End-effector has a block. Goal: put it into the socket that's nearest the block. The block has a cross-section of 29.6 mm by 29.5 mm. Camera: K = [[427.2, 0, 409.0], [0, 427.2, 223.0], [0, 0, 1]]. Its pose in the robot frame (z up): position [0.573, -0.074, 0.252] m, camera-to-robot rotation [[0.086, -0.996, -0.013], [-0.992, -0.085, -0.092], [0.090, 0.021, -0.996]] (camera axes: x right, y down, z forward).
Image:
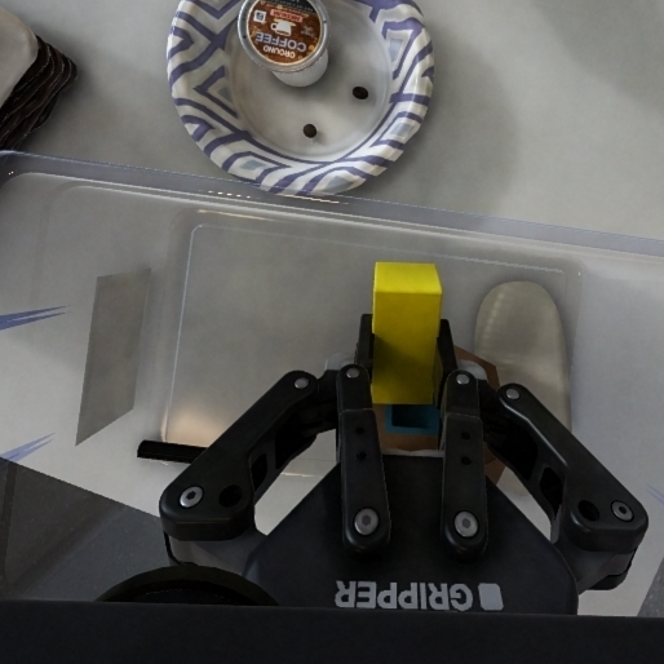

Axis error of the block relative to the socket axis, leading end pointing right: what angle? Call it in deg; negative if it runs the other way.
+7
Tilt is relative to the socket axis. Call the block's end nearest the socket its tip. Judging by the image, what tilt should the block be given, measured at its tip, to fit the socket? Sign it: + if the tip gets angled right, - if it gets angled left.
-7°
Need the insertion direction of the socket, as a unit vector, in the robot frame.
[-0.85, 0.02, -0.52]
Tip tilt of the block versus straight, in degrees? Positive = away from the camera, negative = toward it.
-12°
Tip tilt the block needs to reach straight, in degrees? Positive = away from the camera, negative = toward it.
+12°
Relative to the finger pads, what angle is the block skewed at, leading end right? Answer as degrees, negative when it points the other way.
+2
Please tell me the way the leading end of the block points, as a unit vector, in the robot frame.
[-0.95, -0.05, -0.31]
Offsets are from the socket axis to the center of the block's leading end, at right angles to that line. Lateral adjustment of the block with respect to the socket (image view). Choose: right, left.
Right
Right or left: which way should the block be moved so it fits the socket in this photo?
right
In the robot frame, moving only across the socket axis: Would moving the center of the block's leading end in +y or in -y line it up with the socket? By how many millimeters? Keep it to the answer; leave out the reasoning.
14.4 mm -y
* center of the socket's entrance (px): [426, 396]
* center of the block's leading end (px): [400, 383]
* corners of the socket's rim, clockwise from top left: [392, 365], [455, 371], [463, 431], [391, 426]
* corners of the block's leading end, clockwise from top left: [371, 364], [426, 365], [432, 405], [369, 404]
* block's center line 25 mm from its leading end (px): [402, 341]
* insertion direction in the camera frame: [-0.14, 0.84, 0.53]
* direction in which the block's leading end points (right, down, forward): [-0.06, 0.94, 0.33]
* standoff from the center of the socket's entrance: 7.7 mm
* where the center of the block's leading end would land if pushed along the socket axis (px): [398, 393]
